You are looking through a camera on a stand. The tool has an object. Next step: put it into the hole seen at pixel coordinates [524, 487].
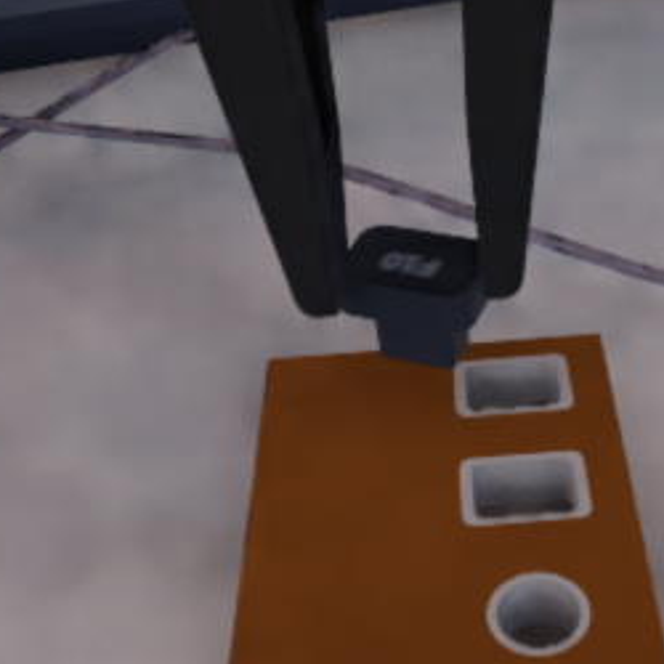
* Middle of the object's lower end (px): x=425, y=346
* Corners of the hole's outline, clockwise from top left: x=470, y=464, x=571, y=456, x=579, y=510, x=474, y=519
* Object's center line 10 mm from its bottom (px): x=415, y=271
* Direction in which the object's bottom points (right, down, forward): [0.08, 0.80, 0.60]
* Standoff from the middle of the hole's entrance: 20.4 mm
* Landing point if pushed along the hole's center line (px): x=439, y=484
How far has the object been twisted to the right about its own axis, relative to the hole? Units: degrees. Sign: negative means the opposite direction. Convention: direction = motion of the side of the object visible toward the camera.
-23.9
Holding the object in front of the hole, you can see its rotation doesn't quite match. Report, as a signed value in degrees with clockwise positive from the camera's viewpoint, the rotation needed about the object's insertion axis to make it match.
-23.9 degrees
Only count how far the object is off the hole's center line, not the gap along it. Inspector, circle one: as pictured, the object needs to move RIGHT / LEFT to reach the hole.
Right
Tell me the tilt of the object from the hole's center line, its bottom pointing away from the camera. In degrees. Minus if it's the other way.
+1.6
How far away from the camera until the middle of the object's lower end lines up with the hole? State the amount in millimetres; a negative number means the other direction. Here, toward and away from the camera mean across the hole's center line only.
-1.5
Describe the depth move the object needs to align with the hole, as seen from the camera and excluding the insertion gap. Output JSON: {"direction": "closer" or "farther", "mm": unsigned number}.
{"direction": "closer", "mm": 1.5}
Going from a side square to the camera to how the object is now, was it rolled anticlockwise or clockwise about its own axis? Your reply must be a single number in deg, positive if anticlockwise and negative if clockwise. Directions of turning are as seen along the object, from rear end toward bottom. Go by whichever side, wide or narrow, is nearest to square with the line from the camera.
-27.6
